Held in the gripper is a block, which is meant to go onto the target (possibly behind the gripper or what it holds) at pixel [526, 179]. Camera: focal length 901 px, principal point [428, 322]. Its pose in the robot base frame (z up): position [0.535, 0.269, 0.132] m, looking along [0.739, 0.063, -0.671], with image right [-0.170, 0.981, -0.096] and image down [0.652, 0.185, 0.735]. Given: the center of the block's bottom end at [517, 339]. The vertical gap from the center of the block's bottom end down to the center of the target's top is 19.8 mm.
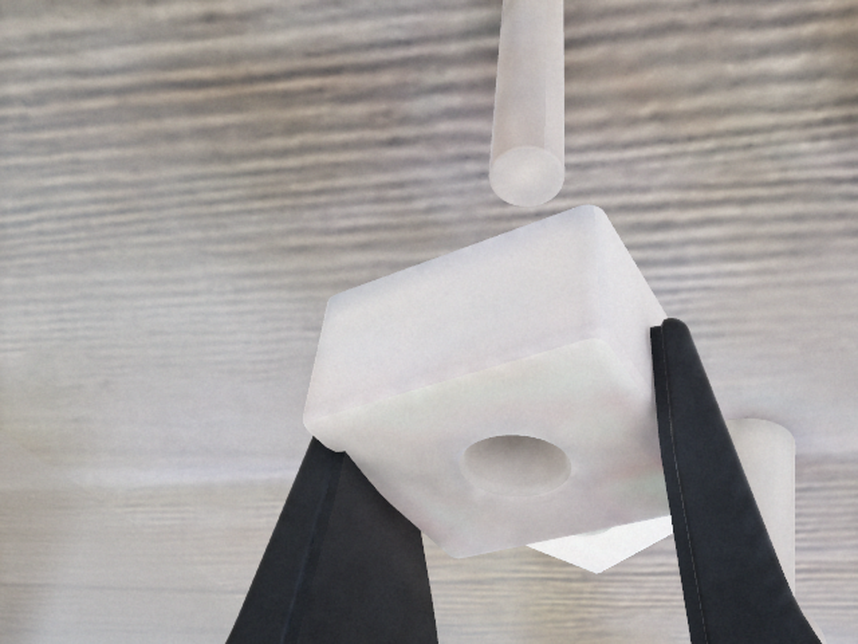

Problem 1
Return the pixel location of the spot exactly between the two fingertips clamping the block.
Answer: [528, 385]
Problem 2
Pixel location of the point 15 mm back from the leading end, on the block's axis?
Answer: [514, 461]
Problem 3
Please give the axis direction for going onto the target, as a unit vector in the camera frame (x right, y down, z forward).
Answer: [0.10, -0.74, 0.67]
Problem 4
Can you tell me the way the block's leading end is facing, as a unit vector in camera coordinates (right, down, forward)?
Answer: [0.08, -0.75, 0.66]
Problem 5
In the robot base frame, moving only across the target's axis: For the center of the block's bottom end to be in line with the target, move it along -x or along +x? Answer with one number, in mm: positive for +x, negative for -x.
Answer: -5.3
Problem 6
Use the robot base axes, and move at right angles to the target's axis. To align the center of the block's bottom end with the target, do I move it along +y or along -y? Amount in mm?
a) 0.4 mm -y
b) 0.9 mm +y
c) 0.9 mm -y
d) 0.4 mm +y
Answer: c
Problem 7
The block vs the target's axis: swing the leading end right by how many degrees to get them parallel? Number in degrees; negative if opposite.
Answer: 0.6
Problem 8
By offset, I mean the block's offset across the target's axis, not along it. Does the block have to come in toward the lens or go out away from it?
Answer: in
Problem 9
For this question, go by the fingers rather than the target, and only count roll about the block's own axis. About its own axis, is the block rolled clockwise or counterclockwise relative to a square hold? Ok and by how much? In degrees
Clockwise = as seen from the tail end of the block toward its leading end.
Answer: counterclockwise, 9.1 deg
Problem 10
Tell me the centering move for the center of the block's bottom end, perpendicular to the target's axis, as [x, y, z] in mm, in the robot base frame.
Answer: [-5.3, -0.9, 0.0]
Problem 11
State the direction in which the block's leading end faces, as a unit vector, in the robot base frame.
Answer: [-0.01, -0.01, -1.00]
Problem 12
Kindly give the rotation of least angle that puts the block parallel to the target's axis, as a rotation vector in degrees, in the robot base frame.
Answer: [1, -1, 0]
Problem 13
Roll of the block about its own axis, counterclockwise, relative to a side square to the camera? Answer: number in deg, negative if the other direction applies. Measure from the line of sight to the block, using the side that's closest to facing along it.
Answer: 27.8
